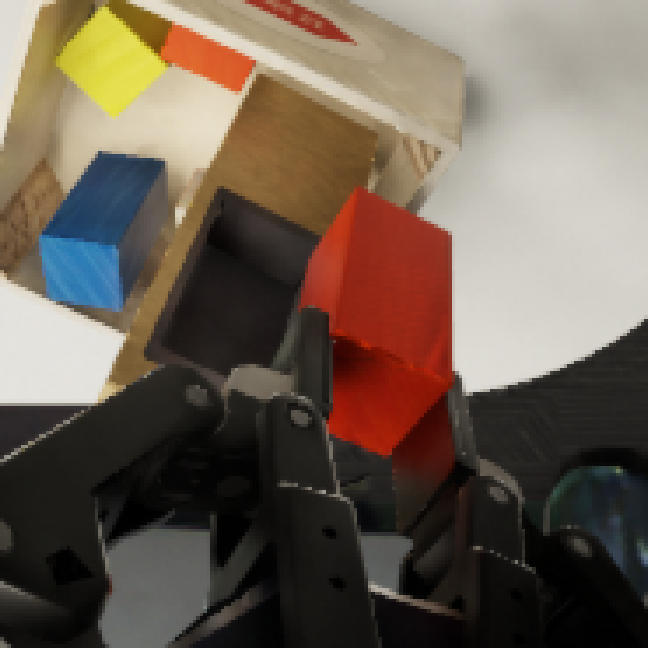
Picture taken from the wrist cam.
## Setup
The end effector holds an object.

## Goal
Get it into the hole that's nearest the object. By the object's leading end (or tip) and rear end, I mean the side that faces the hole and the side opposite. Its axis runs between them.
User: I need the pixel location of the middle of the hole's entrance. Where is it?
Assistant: (250, 292)
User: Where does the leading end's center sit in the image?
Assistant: (344, 352)
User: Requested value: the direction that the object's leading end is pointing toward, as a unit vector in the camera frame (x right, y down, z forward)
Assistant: [-0.49, 0.66, 0.57]
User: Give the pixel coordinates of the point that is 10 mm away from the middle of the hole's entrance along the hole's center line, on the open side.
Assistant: (266, 265)
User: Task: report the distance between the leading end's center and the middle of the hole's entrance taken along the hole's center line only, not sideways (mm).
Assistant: 2.8
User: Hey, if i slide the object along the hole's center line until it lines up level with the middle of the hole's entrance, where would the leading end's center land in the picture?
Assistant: (339, 359)
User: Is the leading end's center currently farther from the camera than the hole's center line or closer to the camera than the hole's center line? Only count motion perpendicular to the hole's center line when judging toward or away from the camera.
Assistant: closer
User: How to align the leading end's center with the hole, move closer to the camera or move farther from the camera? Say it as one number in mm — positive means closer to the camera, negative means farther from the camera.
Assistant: -2.5
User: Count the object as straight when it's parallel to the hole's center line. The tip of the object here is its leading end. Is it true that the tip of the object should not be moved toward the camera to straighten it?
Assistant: Yes
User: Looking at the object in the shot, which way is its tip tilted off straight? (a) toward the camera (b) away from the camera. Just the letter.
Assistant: a
